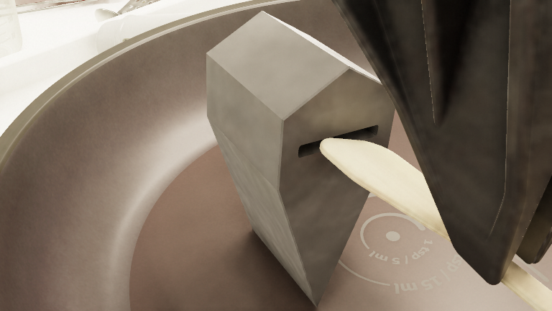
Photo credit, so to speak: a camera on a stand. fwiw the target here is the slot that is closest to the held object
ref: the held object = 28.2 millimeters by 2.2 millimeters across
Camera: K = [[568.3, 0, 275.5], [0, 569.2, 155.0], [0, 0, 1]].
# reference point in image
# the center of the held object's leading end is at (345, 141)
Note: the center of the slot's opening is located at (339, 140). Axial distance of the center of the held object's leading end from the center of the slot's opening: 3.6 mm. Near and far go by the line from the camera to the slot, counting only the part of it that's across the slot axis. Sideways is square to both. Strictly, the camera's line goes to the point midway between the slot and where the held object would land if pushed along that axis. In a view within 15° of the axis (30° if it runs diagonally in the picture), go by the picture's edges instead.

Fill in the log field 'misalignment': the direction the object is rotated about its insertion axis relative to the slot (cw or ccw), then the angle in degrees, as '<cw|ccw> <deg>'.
cw 17
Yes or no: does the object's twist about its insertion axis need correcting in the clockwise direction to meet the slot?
No
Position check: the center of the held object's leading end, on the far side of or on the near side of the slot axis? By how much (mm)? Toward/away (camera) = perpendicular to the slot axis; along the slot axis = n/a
1.8 mm to the near side
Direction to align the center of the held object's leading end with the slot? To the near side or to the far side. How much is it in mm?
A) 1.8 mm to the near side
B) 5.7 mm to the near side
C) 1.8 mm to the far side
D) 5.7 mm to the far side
C
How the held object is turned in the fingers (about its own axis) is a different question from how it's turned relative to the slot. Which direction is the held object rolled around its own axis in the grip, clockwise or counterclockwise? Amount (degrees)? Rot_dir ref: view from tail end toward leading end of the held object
22 deg clockwise
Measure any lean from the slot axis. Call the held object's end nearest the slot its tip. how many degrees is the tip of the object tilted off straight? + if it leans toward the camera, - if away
-3°
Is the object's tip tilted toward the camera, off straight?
No.
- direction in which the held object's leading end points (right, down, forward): [-0.48, -0.47, 0.74]
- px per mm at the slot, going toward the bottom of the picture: 3.2
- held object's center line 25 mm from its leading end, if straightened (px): (399, 185)
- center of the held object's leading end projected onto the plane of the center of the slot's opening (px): (338, 136)
